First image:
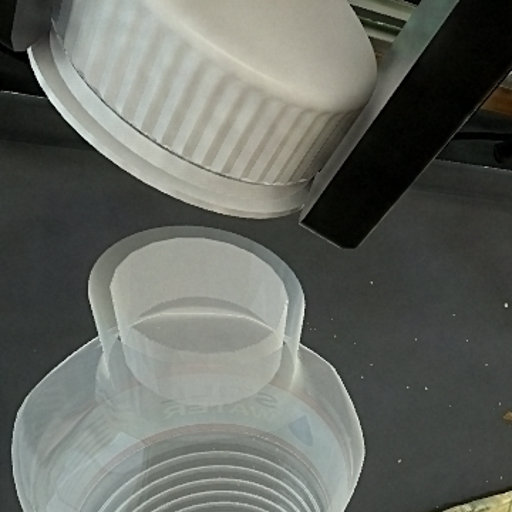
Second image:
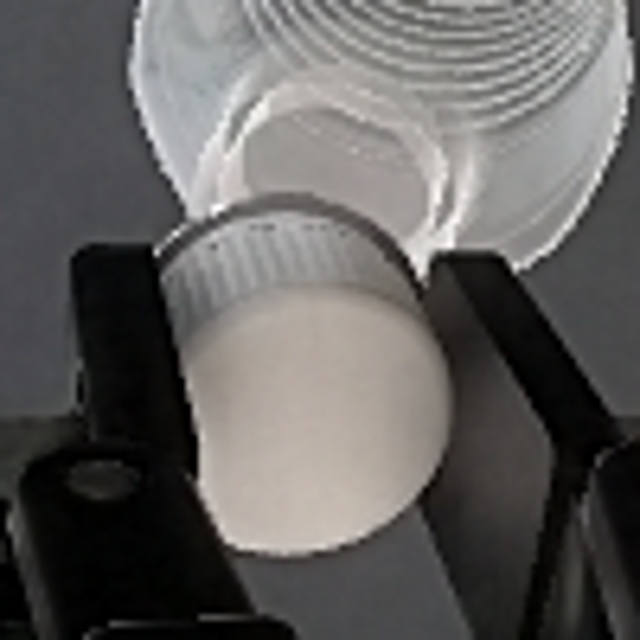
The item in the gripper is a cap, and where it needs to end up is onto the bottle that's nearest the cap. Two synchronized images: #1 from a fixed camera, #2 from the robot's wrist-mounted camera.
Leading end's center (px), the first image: (196, 112)
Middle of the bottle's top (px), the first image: (205, 292)
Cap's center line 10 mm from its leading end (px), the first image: (231, 38)
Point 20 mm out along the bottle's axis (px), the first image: (201, 179)
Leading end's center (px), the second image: (272, 335)
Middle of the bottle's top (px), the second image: (324, 210)
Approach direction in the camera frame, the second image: [0.32, -0.36, 0.87]
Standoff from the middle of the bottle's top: 28.8 mm
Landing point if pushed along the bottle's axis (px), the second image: (322, 211)
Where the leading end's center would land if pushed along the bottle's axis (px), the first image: (203, 293)
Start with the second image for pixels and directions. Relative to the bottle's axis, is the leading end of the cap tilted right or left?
Left
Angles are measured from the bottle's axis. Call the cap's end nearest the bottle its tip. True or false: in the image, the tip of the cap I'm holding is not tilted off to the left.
False
